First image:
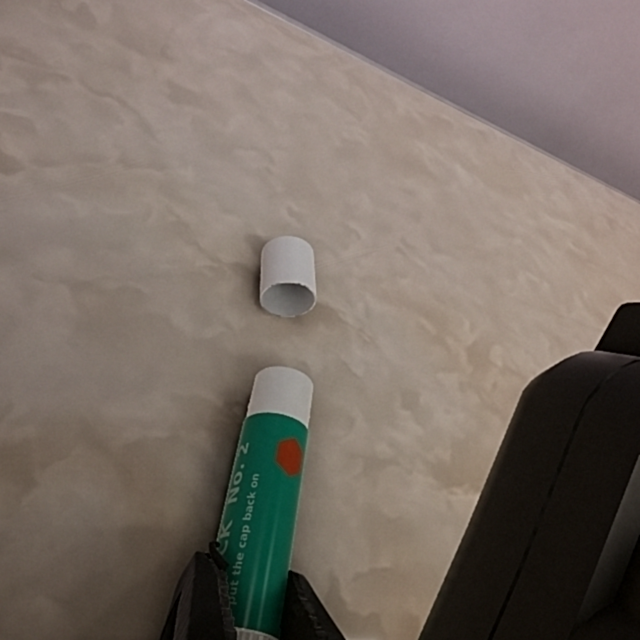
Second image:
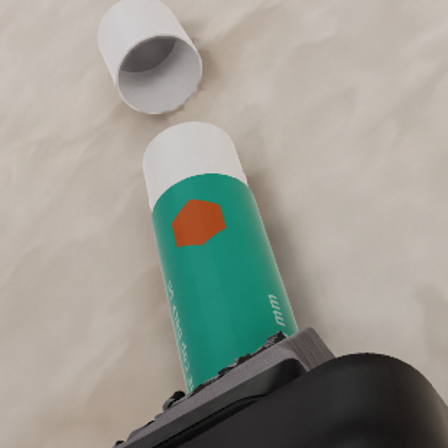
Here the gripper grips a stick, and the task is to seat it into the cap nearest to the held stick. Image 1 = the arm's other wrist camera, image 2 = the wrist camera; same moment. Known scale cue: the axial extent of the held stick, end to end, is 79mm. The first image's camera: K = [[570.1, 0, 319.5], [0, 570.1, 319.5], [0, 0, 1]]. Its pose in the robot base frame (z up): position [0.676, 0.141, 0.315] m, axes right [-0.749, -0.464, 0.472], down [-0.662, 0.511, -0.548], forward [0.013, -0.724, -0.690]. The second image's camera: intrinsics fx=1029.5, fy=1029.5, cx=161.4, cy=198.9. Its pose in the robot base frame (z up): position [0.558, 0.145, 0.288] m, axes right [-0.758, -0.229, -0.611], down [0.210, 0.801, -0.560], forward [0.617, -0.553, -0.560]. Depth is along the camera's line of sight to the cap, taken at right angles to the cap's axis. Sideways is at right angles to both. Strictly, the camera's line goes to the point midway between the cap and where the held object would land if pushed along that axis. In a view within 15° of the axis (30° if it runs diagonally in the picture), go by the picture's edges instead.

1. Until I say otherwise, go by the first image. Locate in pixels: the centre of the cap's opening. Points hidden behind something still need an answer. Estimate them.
(288, 299)
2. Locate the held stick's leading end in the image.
(284, 382)
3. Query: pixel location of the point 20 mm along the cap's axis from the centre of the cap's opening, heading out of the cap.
(288, 347)
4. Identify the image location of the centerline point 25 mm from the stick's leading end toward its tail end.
(270, 458)
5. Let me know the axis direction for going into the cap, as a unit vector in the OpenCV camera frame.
[-0.04, -0.80, 0.60]
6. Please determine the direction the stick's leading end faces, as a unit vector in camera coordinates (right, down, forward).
[0.11, -0.77, 0.63]
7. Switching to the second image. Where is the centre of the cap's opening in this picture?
(159, 74)
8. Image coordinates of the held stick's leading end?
(188, 158)
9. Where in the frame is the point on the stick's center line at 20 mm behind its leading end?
(208, 229)
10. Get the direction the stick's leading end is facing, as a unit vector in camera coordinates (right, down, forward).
[-0.15, -0.66, 0.74]
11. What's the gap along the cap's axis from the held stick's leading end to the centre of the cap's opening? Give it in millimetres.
34.4 mm
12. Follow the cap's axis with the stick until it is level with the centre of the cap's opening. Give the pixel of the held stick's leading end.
(146, 77)
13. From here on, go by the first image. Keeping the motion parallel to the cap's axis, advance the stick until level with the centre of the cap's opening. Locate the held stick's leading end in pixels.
(283, 295)
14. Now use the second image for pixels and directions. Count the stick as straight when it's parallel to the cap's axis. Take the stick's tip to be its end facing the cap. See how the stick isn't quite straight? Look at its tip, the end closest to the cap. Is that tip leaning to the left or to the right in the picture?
Right
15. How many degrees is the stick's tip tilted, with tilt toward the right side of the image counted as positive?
8°
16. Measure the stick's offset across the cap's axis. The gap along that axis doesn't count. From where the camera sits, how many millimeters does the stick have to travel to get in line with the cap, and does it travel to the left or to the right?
2.8 mm, to the right
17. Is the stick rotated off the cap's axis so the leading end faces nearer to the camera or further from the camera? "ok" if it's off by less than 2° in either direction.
nearer
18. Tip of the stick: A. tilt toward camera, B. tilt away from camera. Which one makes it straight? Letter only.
B
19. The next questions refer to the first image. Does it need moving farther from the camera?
Yes.
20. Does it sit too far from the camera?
No.
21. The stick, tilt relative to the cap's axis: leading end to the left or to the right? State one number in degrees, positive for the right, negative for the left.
9
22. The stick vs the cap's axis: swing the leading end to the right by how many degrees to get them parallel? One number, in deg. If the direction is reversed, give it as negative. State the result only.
-9
